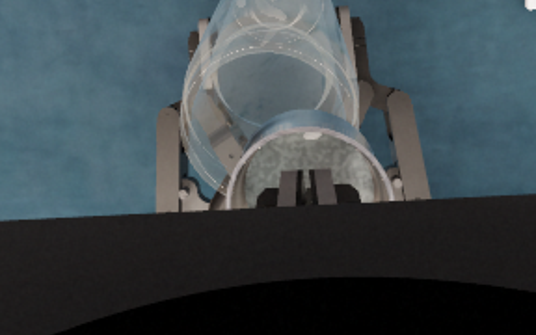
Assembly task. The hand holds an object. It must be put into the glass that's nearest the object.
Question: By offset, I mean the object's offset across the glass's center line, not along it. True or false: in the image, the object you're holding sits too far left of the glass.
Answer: False

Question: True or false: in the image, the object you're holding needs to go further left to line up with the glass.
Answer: True

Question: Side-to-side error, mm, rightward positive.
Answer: 13.7 mm

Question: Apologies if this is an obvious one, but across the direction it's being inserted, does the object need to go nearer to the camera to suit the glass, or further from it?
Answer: nearer

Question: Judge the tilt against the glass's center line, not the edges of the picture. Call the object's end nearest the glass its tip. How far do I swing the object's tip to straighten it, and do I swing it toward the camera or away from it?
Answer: 6°, toward the camera
